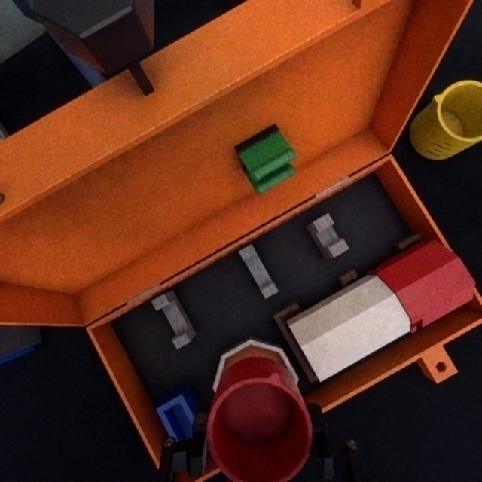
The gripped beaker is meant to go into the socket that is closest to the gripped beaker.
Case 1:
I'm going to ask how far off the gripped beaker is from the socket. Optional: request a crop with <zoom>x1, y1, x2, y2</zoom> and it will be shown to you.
<zoom>150, 260, 360, 470</zoom>
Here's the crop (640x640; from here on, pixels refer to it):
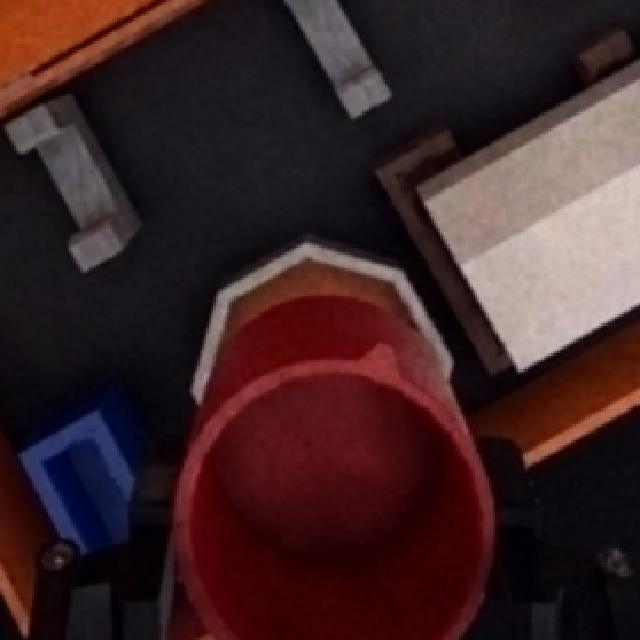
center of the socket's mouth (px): (321, 377)
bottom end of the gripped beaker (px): (327, 426)
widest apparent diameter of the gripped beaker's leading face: 269 px
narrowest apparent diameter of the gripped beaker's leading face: 255 px
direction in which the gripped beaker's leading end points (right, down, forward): [0.03, 0.10, 1.00]
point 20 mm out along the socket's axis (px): (322, 409)
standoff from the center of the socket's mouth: 50.9 mm
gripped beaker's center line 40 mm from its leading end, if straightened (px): (330, 527)
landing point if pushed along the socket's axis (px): (325, 342)
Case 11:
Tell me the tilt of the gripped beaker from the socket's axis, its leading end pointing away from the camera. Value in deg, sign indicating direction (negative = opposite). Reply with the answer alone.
2
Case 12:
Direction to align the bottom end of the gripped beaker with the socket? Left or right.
left
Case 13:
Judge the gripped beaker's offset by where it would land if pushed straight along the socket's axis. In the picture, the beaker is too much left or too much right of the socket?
Too much right
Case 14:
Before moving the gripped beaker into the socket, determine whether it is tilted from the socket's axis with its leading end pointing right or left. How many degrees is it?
left, 1 deg
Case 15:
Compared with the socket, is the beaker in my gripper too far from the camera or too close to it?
It's too close to the camera.
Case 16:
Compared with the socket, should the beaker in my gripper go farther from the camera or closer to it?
It should go farther from the camera.
